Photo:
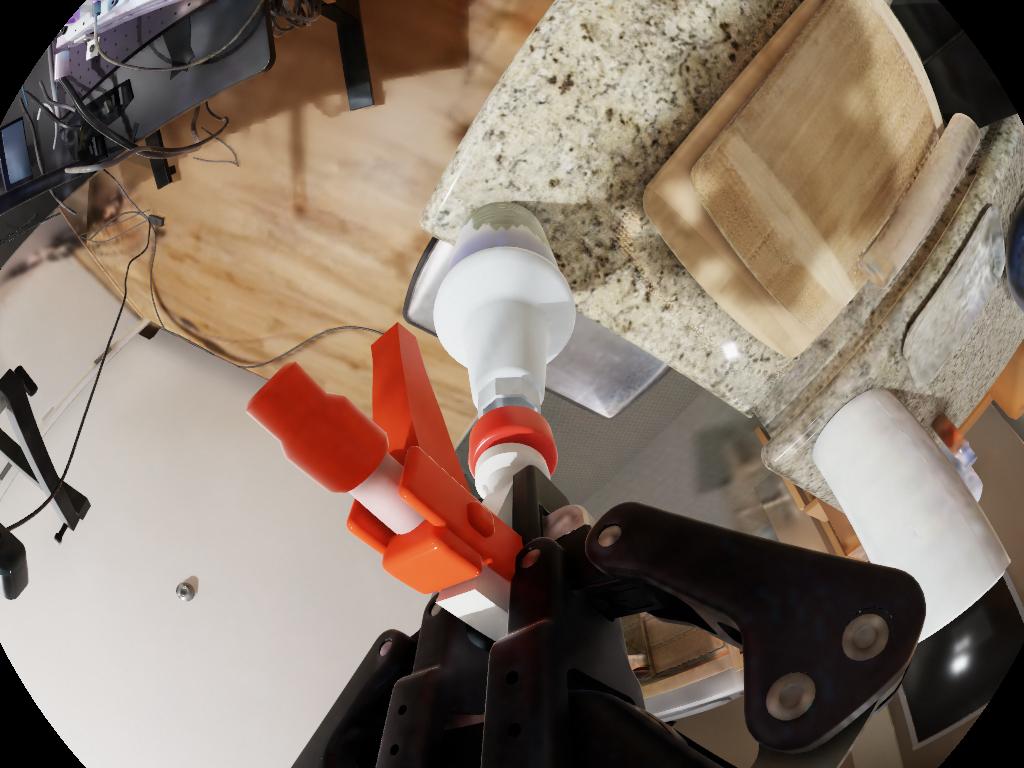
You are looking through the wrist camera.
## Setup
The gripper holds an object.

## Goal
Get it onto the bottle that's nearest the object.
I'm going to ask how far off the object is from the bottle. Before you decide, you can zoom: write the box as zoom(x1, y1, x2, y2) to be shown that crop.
zoom(430, 380, 590, 540)
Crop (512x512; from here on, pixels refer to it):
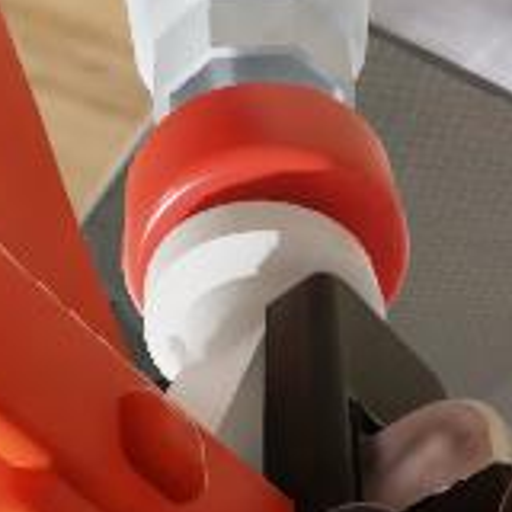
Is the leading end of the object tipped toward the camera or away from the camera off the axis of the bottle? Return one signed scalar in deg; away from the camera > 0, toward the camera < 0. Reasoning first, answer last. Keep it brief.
If it were straight, the object would be seen about 46° from end-on
It's seen about 35° from end-on
Its tail end leans 46 - 35 = 11° toward the camera, so its leading end points away from the camera
=> 11
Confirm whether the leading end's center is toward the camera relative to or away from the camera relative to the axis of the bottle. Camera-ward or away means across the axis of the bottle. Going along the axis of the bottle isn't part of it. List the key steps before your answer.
Leading end at [259, 198], bottle at [254, 123]
Gap along the axis ≈ 11.7 mm
Pushed straight on, it lands at [256, 133]
Its miss has a component of 10.5 px away from the camera
Scale that way ≈ 5.65 px/mm
Offset = 10.5 / 5.65 = 1.9 mm
=> away
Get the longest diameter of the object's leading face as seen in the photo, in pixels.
266 px
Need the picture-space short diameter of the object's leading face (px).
218 px
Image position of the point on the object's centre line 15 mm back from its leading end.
[268, 272]
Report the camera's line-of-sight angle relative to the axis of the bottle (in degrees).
43 deg
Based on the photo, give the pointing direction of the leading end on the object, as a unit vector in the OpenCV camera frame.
[-0.07, -0.44, 0.90]
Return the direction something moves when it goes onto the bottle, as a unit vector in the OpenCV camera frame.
[-0.04, -0.61, 0.79]
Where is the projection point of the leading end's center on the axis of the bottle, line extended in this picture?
[257, 187]
